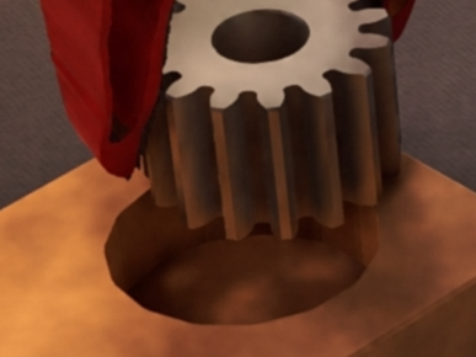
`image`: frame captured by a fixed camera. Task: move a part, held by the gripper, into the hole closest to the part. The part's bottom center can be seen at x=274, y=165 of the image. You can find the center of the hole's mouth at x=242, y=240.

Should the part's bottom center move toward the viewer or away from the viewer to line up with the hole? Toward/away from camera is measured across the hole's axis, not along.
Toward
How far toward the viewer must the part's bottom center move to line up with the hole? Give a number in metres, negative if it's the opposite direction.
0.0188
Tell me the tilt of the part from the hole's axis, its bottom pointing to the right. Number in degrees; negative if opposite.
0
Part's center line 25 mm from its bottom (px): x=260, y=37
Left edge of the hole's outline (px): x=103, y=254
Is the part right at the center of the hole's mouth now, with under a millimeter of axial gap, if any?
Yes
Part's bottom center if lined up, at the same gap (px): x=242, y=237
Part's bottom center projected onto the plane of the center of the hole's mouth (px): x=274, y=168
